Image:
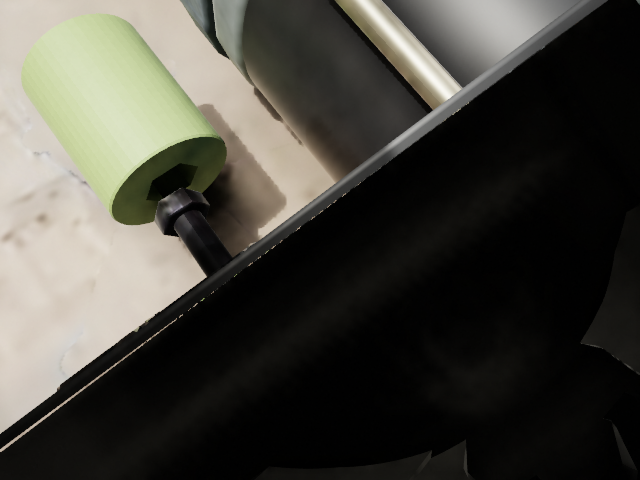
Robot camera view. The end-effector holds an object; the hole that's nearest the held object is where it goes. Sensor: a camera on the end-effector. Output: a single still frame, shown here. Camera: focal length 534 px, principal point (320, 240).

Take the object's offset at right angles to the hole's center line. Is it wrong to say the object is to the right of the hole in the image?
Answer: Yes
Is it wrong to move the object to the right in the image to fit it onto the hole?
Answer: No
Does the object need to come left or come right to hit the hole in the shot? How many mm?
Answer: Right, 2.3 mm
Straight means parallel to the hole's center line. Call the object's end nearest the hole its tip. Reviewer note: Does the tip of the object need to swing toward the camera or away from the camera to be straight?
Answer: The tip needs to swing 10° toward the camera.
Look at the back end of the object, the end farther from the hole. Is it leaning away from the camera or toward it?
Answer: Toward it
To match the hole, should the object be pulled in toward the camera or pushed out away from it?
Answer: Pulled in
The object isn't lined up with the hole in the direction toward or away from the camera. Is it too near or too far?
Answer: Too far
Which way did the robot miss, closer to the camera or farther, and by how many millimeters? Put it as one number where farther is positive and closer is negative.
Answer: +3.6 mm
